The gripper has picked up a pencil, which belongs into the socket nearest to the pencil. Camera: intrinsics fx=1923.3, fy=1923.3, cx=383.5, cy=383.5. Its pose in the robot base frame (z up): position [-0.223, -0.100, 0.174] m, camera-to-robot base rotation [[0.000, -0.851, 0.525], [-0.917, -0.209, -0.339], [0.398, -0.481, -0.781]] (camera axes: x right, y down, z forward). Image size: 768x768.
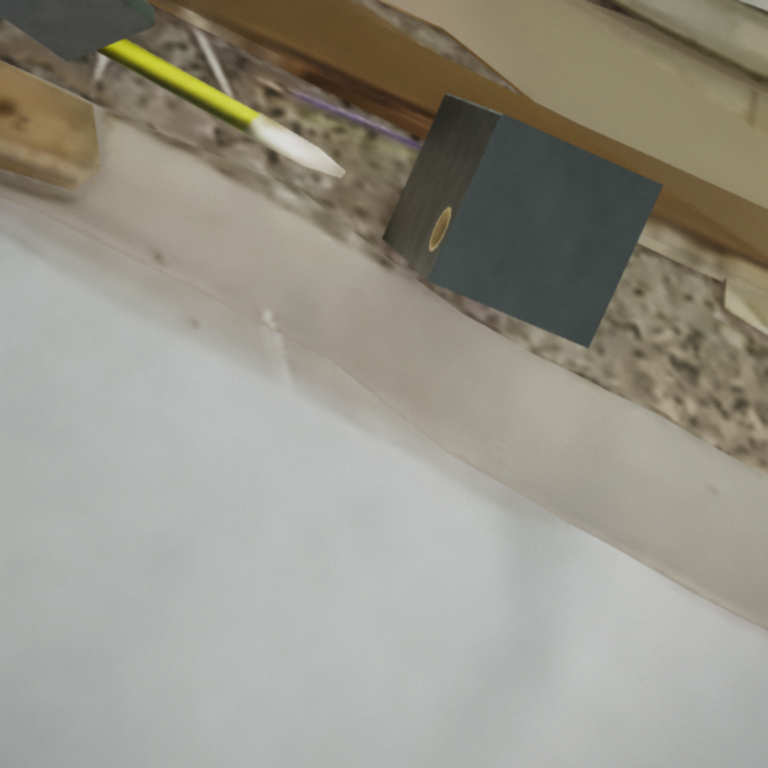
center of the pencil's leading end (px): (343, 174)
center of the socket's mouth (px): (440, 229)
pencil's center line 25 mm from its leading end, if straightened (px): (243, 131)
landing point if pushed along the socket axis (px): (448, 219)
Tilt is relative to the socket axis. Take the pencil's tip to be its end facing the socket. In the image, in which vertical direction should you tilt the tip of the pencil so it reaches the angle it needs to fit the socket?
Up
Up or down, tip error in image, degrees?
Down 6°
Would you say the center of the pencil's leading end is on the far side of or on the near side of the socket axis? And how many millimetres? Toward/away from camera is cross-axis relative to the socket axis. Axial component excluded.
near side, 4.0 mm
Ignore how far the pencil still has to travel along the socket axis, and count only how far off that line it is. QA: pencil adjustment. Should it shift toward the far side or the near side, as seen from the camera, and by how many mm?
Far side, 4.0 mm
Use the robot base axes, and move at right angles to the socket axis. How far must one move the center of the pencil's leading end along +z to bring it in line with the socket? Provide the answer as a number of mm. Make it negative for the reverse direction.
-4.8
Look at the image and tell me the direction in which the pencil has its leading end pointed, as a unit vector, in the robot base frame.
[-0.31, -0.95, -0.01]
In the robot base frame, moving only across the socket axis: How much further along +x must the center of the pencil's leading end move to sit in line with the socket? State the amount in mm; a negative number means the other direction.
0.6
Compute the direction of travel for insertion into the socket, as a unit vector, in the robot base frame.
[-0.19, -0.98, 0.00]
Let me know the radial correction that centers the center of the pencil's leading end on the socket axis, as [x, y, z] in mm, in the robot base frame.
[0.6, -0.1, -4.8]
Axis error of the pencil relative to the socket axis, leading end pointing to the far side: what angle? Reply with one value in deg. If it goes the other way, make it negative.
-4
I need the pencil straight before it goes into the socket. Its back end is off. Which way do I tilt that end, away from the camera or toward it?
Toward the camera.
